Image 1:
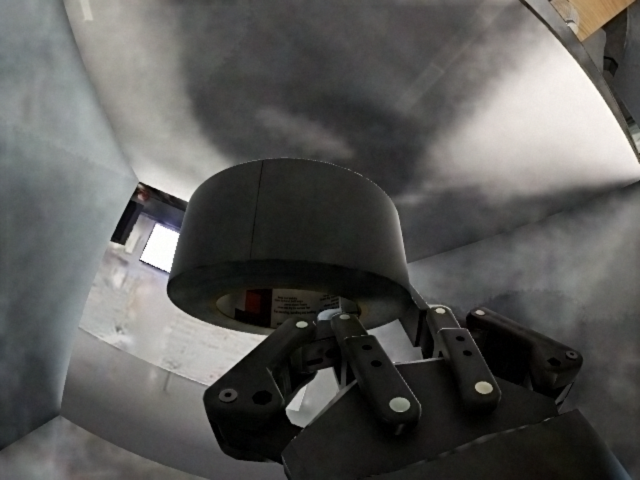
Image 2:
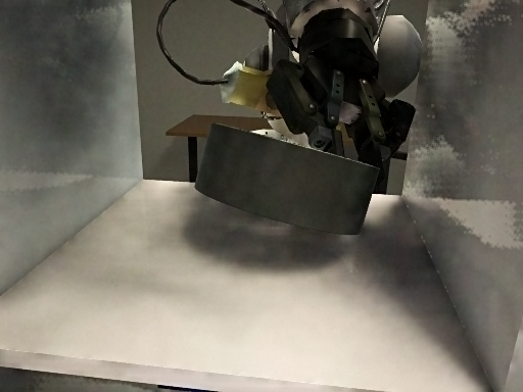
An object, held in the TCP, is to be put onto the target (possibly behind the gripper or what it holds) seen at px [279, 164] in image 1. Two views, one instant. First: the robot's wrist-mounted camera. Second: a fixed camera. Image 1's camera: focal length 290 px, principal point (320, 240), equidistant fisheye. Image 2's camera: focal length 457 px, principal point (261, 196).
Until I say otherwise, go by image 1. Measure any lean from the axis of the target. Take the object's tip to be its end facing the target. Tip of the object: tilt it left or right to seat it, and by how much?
Right by 13.1°
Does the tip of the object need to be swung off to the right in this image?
Yes.
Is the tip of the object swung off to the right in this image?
No.
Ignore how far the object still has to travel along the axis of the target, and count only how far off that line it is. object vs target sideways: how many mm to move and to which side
23.1 mm, left
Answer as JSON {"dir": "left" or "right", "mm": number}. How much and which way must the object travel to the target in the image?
{"dir": "left", "mm": 23.1}
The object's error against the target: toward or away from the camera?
Away
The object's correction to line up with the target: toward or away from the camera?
Toward
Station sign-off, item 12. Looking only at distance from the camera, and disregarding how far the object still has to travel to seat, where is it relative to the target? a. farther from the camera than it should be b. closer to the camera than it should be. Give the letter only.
a
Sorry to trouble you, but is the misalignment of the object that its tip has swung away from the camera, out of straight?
Yes
